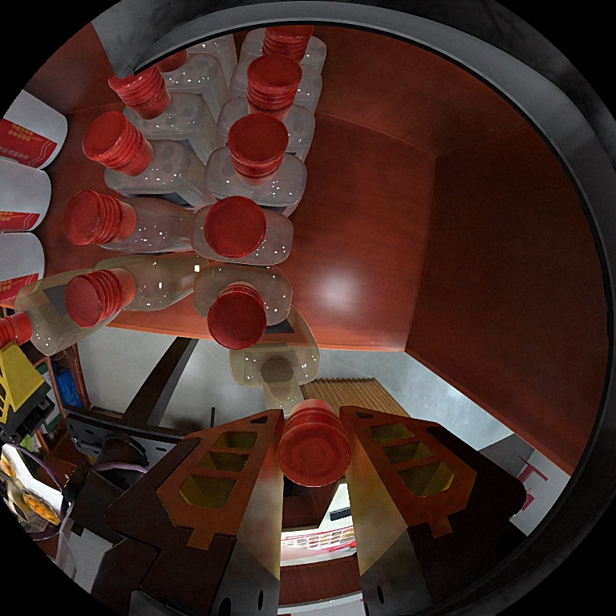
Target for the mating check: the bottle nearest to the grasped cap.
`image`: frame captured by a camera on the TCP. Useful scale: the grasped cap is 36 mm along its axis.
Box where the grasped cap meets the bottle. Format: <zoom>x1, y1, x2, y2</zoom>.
<zoom>210, 330, 390, 510</zoom>
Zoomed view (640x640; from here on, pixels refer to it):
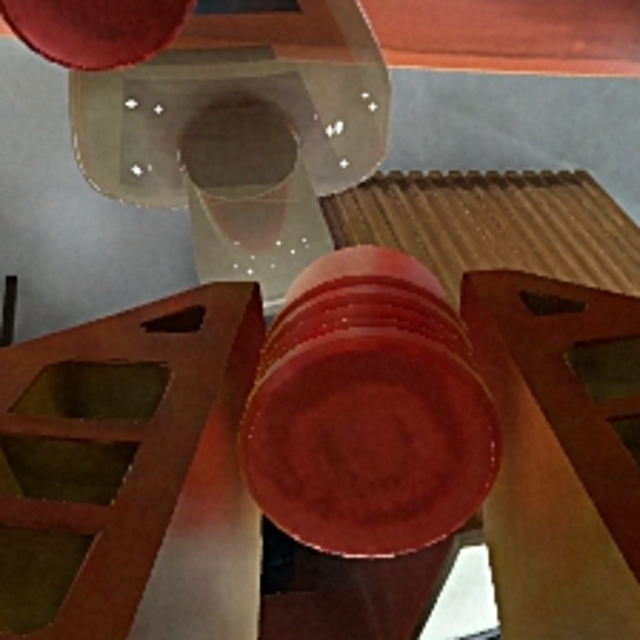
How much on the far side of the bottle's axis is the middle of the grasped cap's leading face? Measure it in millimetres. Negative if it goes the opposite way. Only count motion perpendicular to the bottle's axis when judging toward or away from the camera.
+4.3
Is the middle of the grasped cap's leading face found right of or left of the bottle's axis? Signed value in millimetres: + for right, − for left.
+9.7
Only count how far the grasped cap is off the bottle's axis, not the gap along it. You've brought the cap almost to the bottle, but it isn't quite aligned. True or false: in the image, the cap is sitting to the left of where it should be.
False
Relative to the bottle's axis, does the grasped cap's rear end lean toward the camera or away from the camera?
Toward
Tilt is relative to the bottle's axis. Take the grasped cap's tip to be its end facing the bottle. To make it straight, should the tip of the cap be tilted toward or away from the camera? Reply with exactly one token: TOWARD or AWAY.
TOWARD
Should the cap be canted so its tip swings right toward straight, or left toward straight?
Left
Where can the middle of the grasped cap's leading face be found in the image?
[365, 323]
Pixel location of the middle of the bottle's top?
[265, 261]
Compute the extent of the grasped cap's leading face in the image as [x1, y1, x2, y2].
[281, 244, 450, 398]
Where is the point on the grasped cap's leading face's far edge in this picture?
[384, 397]
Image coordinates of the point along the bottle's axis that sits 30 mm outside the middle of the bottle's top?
[306, 421]
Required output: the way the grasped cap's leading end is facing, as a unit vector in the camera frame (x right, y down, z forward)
[0.01, 0.12, 0.99]
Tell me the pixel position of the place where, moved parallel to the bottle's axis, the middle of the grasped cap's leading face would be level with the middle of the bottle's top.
[343, 265]
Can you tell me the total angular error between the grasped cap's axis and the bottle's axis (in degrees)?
25 degrees
